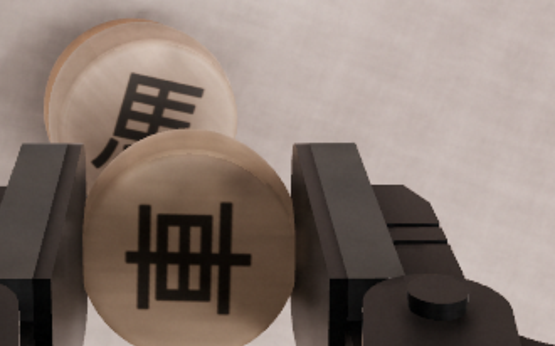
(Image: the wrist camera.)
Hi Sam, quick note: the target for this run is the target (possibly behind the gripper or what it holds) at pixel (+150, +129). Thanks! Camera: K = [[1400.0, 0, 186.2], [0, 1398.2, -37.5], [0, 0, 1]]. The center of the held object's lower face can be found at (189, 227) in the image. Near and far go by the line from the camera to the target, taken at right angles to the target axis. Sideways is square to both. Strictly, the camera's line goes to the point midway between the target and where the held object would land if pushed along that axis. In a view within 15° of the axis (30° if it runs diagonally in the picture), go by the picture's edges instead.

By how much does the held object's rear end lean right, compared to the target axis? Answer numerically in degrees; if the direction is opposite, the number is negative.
-9

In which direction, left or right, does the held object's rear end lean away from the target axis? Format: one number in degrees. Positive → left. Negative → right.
9

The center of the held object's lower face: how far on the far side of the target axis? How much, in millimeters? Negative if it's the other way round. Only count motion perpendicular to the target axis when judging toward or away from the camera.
4

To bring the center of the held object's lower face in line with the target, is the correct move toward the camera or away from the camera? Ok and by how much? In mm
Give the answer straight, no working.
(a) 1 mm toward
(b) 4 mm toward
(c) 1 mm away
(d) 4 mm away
b

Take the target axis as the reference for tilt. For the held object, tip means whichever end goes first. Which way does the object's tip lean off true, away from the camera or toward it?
Away

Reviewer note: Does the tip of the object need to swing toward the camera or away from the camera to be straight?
The tip needs to swing 10° toward the camera.

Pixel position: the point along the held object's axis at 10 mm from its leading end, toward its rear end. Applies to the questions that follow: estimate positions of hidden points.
(188, 256)

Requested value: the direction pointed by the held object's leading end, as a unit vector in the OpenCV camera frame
[0.00, -0.14, 0.99]

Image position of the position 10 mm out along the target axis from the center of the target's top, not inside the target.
(165, 155)

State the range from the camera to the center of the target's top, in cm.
18.6 cm

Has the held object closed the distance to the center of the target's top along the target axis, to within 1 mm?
No

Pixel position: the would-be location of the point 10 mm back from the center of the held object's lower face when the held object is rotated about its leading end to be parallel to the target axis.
(208, 263)

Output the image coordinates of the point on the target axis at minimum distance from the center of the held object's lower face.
(186, 192)

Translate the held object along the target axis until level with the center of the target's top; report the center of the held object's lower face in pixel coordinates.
(152, 160)
